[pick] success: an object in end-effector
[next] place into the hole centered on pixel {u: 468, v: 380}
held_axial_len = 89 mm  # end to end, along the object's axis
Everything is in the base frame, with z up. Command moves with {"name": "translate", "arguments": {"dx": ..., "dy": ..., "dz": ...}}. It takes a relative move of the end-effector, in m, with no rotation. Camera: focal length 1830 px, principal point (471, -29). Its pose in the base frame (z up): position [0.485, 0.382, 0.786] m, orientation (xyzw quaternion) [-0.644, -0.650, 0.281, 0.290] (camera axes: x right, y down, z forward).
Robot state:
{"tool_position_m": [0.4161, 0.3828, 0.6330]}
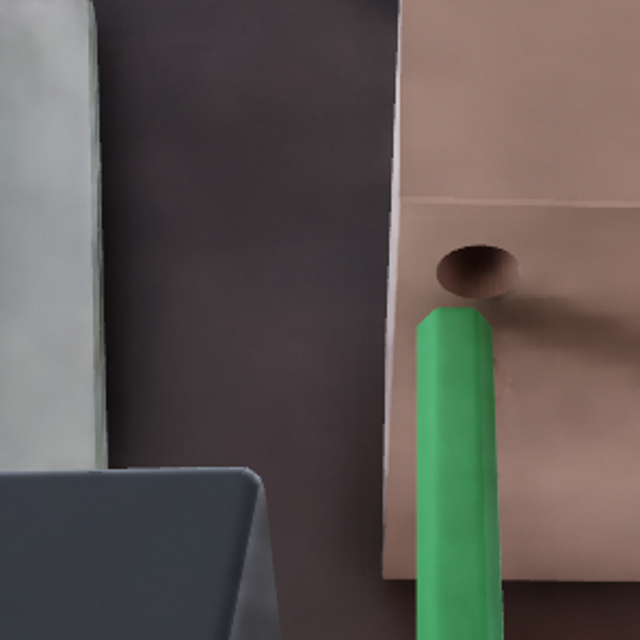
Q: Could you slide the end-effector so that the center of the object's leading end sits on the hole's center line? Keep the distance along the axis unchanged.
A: {"name": "translate", "arguments": {"dx": 0.0000, "dy": 0.0017, "dz": -0.0150}}
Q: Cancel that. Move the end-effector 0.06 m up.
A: {"name": "translate", "arguments": {"dx": 0.0000, "dy": 0.0000, "dz": 0.0600}}
